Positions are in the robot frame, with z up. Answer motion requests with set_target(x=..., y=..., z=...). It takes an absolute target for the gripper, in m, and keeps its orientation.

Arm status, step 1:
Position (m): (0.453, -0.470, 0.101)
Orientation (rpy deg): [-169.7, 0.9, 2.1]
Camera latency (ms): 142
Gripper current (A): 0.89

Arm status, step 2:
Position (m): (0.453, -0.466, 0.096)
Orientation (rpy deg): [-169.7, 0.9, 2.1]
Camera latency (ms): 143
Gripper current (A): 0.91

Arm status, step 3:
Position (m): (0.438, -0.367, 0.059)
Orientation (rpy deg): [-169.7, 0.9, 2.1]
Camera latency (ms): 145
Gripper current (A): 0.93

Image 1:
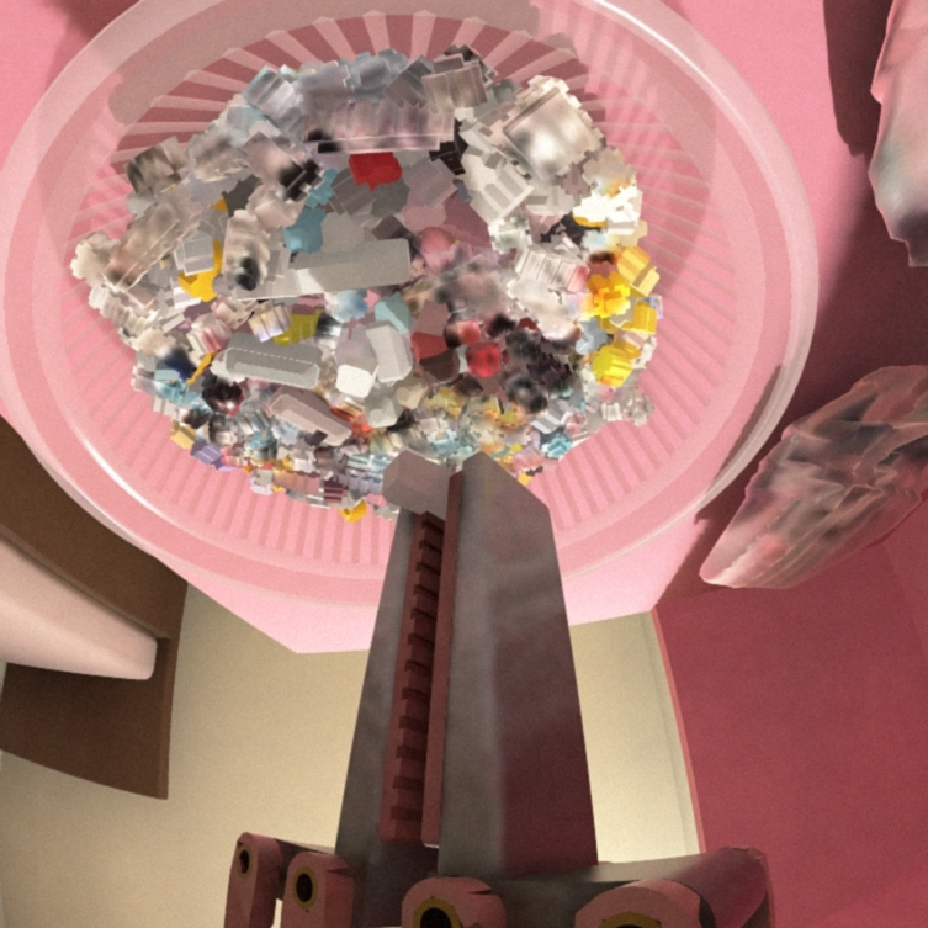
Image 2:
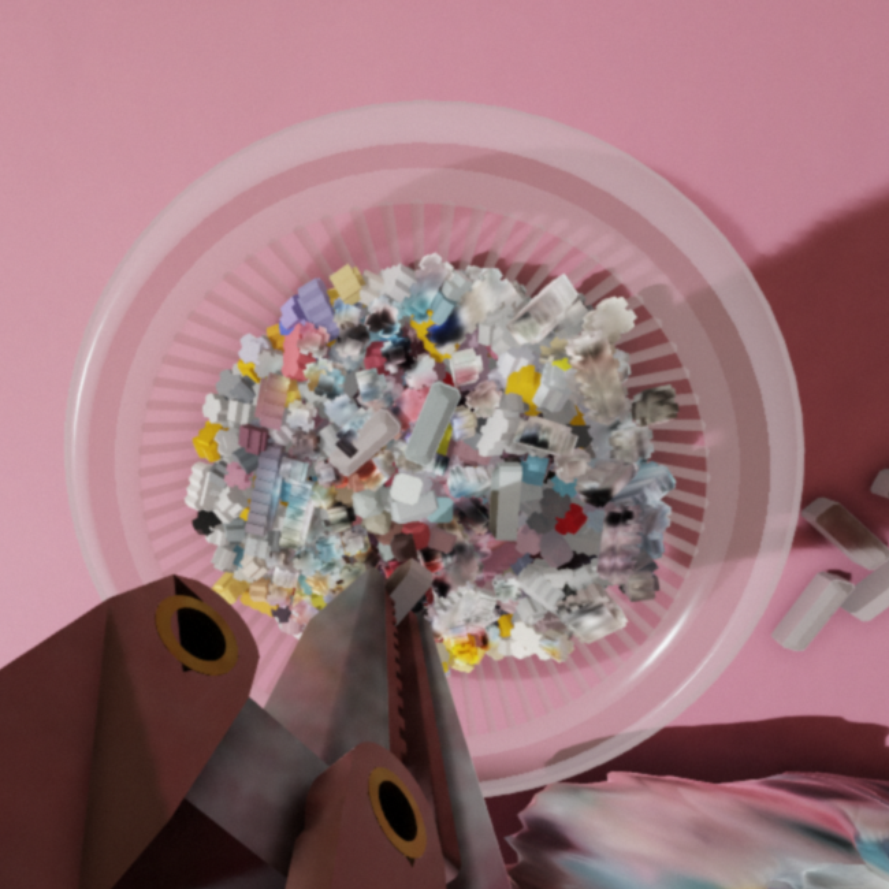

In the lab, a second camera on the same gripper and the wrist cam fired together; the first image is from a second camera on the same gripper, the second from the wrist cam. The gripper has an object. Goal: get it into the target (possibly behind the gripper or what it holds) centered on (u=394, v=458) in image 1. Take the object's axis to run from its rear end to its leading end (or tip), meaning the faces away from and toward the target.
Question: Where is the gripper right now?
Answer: (0.438, -0.367, 0.059)
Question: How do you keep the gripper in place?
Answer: set_target(x=0.438, y=-0.367, z=0.059)
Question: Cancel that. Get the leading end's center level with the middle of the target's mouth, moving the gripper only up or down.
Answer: set_target(x=0.438, y=-0.367, z=0.055)
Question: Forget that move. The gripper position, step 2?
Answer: (0.453, -0.466, 0.096)
